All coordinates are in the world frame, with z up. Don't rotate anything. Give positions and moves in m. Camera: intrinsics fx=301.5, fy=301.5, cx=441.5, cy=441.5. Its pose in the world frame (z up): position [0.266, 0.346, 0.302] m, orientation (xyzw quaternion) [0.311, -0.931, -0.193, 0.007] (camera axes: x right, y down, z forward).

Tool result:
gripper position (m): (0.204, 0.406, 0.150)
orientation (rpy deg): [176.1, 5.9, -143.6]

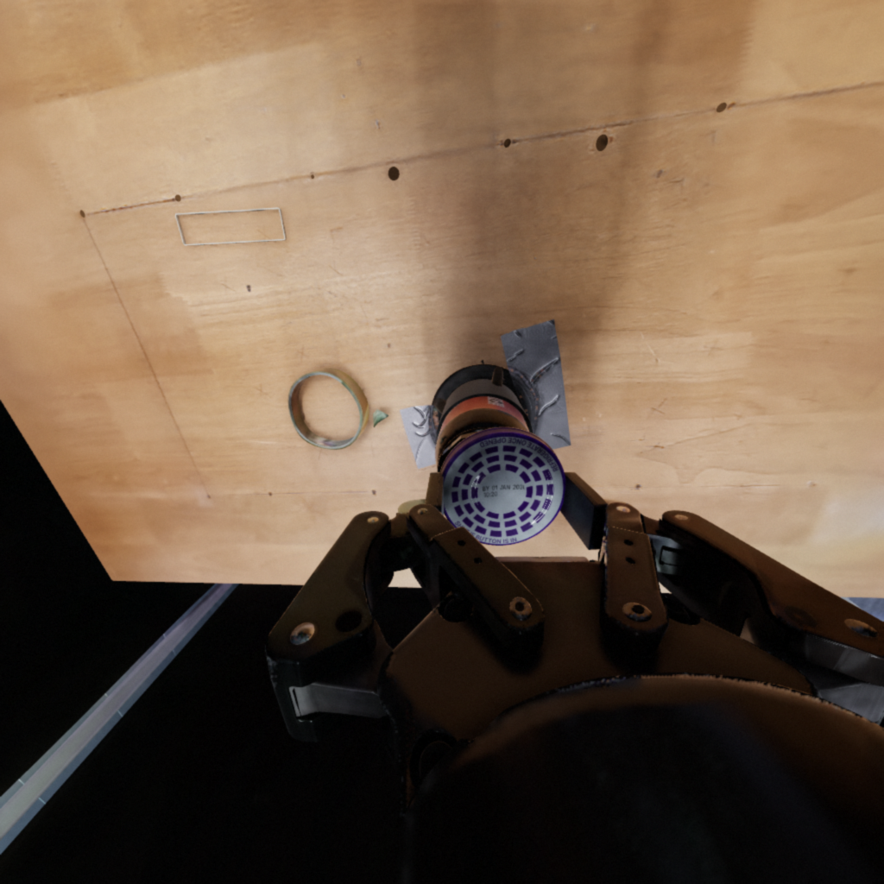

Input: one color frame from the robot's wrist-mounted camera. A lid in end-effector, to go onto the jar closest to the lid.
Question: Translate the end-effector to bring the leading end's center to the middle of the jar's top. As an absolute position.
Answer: (0.206, 0.416, 0.130)
